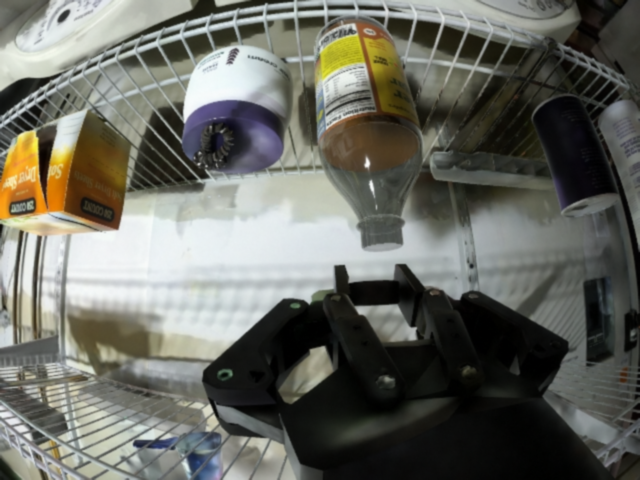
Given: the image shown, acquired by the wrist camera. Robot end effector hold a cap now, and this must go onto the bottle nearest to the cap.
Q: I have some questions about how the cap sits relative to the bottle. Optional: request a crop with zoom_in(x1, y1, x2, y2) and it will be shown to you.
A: zoom_in(320, 210, 430, 320)
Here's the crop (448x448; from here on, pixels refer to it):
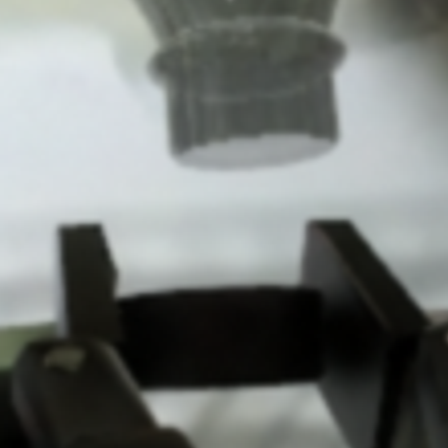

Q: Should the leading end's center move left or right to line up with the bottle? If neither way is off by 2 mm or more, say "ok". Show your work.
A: Leading end at (216, 297), bottle at (254, 155)
Gap along the axis ≈ 19.8 mm
Pushed straight on, it lands at (208, 160)
Its miss has a component of 46.5 px left
Scale that way ≈ 6.95 px/mm
Offset = 46.5 / 6.95 = 6.7 mm
So: right
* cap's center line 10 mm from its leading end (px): (218, 368)
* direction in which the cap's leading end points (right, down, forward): [-0.01, -0.97, 0.25]
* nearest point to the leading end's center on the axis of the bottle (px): (263, 293)
